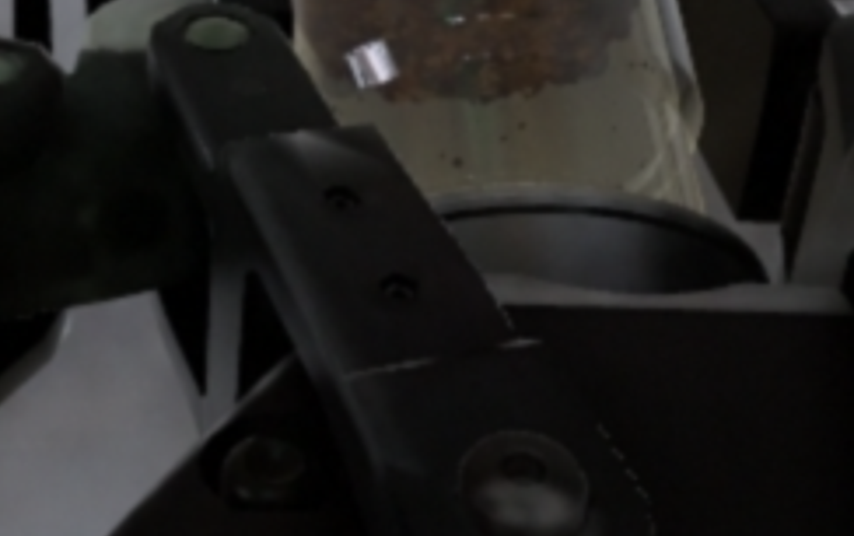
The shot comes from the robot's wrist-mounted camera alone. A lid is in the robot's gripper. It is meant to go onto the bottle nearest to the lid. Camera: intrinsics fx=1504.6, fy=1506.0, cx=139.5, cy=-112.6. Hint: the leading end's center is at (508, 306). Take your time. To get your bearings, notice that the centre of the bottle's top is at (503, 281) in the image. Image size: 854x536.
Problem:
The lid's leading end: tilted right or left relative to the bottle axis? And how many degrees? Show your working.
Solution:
Leading end at (508, 306)
10 mm back along its center line: (522, 411)
If it were straight, that would be at (522, 411)
The difference has a component of 0.7 px left
At about 11.46 px/mm, that's 0.7 / 11.46 = 0.1 mm
Its rear end leans asin(0.1 / 10) = 1° that way, so its leading end points right
So: 1° right
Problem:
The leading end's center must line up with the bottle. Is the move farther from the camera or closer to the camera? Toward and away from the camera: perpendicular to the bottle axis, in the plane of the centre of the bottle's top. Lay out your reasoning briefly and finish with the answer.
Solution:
Leading end at (508, 306), bottle at (503, 281)
Gap along the axis ≈ 3.5 mm
Pushed straight on, it lands at (503, 272)
Its miss has a component of 8.7 px closer to the camera
Scale that way ≈ 4.92 px/mm
Offset = 8.7 / 4.92 = 1.8 mm
So: Farther
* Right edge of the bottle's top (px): (717, 264)
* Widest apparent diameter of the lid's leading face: 507 px
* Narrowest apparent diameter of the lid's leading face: 223 px
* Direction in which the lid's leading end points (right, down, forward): [0.04, -0.75, 0.66]
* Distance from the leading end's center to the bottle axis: 1.8 mm
